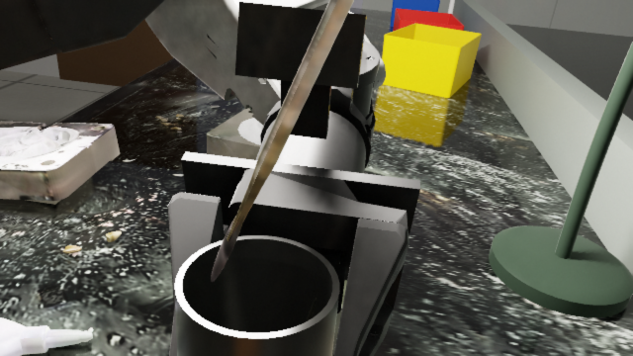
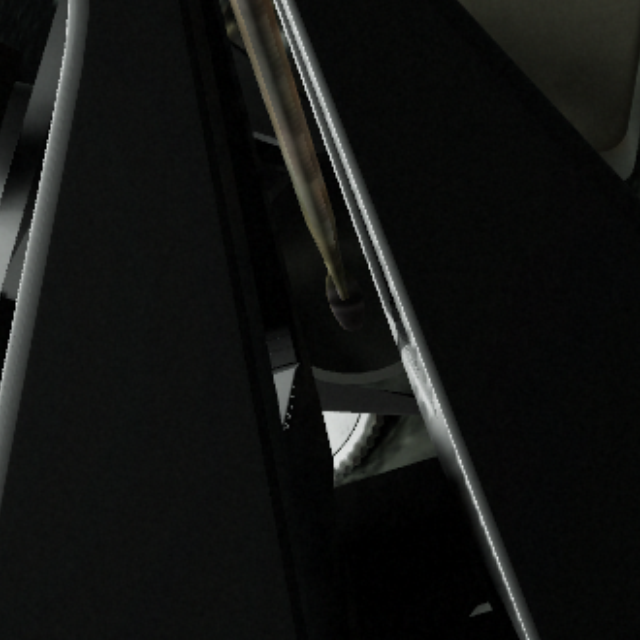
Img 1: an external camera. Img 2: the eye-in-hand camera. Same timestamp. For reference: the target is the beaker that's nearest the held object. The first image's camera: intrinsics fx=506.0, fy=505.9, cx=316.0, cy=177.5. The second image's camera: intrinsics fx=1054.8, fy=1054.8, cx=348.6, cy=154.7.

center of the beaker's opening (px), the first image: (259, 279)
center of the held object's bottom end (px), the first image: (210, 281)
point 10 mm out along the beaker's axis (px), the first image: (260, 250)
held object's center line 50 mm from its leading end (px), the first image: (277, 134)
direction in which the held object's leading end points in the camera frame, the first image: [-0.41, 0.77, 0.49]
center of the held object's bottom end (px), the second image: (356, 331)
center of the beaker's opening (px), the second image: (351, 262)
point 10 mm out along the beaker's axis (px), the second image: (336, 254)
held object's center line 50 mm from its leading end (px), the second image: (313, 199)
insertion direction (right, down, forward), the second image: [0.29, 0.23, 0.93]
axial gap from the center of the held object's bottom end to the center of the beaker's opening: 0.5 mm
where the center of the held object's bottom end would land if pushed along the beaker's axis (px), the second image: (356, 331)
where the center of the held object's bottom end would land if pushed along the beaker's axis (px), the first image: (211, 282)
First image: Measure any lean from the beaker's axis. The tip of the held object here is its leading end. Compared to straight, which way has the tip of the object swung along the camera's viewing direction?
Away from the camera
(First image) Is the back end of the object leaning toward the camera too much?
Yes
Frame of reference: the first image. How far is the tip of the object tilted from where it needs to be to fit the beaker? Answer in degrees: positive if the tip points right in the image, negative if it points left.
-18°
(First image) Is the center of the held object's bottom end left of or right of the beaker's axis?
left
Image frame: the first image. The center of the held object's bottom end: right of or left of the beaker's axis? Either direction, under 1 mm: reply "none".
left
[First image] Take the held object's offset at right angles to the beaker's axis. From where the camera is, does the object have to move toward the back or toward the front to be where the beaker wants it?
back
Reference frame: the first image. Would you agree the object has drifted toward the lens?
Yes
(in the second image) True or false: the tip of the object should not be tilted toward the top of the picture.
False
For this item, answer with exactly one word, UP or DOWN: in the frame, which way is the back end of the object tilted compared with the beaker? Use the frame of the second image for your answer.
UP
